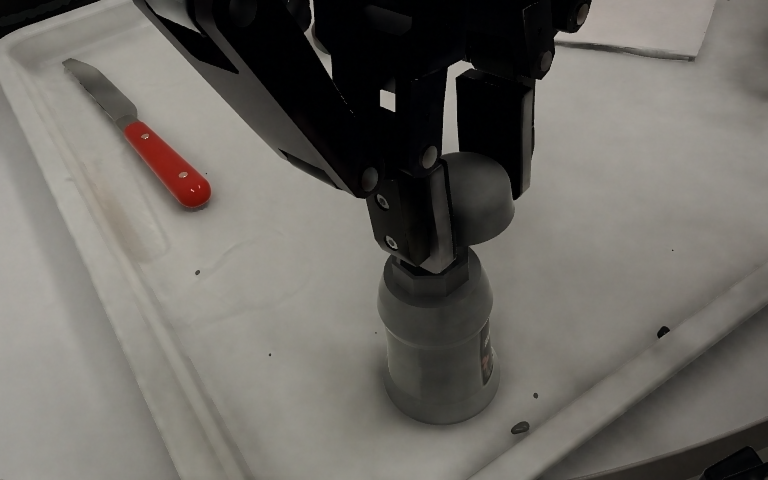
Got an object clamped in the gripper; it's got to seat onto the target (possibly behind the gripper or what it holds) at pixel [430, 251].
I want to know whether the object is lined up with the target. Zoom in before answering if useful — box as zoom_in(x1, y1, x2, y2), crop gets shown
zoom_in(370, 140, 580, 350)
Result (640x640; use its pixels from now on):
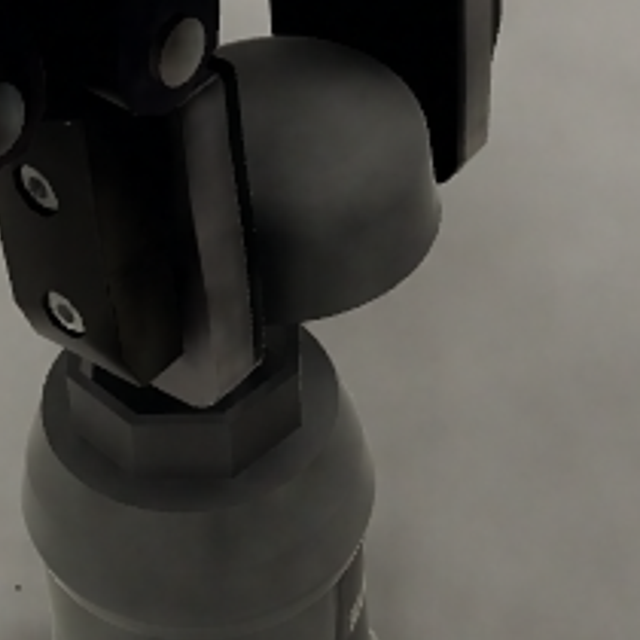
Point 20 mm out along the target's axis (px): (170, 191)
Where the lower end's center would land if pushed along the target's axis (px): (281, 320)
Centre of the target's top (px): (183, 338)
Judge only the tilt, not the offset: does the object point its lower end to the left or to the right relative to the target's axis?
Right
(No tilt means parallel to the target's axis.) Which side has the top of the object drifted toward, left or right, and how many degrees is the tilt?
Left, 2°
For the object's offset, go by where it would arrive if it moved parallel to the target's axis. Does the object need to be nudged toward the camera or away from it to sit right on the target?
Toward it
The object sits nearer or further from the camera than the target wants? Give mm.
Further, 1.6 mm.
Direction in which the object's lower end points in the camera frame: [0.14, 0.72, 0.68]
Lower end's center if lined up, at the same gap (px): (173, 230)
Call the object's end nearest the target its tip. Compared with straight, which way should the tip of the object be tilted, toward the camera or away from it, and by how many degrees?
Away from the camera, 2°
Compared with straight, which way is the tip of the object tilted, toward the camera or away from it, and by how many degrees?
Toward the camera, 2°
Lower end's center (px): (277, 211)
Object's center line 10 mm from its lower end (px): (270, 131)
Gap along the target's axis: 15.0 mm
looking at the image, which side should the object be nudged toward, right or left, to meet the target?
left
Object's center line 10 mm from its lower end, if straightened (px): (273, 132)
